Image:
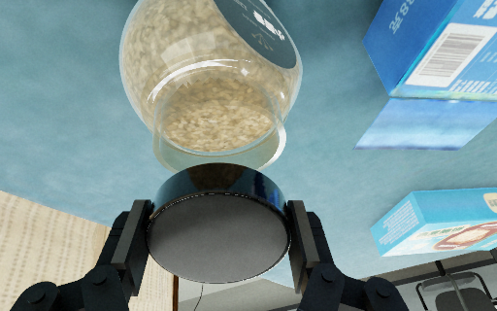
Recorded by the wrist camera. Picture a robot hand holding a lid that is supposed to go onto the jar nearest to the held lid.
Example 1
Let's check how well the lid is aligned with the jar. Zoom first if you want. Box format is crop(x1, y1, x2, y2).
crop(80, 40, 350, 310)
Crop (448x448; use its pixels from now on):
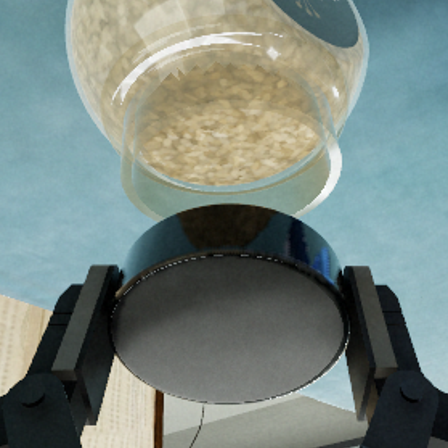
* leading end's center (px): [233, 288]
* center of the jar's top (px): [233, 179]
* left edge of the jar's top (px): [121, 187]
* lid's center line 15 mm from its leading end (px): [231, 329]
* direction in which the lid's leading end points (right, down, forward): [-0.04, -0.60, 0.80]
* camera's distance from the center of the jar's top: 14.4 cm
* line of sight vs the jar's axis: 53.0°
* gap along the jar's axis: 20 mm
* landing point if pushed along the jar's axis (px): [229, 231]

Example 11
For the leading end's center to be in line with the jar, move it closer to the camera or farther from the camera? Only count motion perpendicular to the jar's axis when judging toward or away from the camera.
closer

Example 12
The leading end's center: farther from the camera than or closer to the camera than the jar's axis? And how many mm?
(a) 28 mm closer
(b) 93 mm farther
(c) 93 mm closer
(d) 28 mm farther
d

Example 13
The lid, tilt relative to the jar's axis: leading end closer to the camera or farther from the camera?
farther

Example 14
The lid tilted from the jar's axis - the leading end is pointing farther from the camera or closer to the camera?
farther
